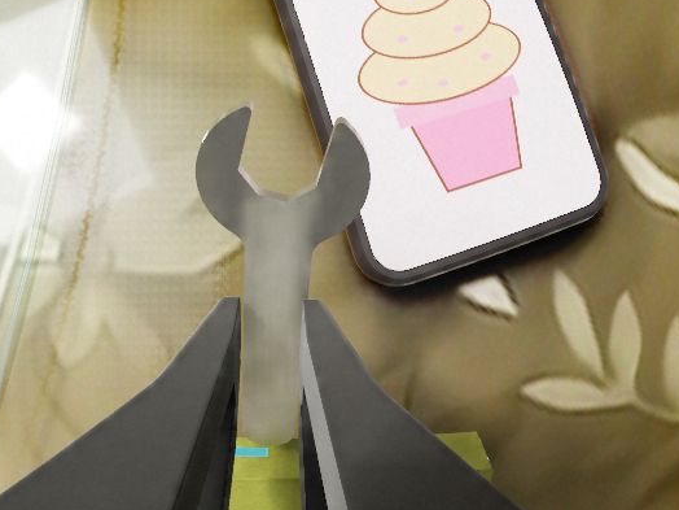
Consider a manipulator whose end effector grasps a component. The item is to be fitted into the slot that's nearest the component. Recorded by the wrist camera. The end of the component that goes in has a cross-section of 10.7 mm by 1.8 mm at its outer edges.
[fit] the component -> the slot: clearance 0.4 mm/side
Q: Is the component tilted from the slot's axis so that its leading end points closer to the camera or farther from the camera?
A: Farther

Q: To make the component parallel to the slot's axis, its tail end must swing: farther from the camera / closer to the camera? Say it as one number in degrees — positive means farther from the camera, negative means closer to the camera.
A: 16

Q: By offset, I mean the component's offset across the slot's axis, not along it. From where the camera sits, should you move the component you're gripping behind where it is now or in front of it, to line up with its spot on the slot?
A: Behind

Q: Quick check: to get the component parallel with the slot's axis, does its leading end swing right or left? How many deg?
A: 0°

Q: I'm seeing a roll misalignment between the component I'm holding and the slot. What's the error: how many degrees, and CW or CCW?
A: 4° CW

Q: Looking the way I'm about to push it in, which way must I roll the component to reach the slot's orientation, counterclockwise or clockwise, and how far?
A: Counterclockwise, 4°.

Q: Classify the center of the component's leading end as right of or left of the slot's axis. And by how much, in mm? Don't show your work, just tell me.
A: 6.2 mm right

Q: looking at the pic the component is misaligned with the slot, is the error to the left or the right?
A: to the right
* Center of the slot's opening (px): (238, 451)
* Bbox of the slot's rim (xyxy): [211, 447, 265, 456]
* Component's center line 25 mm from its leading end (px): (271, 367)
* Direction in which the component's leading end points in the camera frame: [-0.04, 0.87, 0.48]
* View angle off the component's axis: 34°
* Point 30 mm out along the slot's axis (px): (238, 337)
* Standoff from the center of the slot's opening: 5.6 mm
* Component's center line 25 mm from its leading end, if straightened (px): (270, 344)
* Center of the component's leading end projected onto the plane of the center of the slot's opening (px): (267, 461)
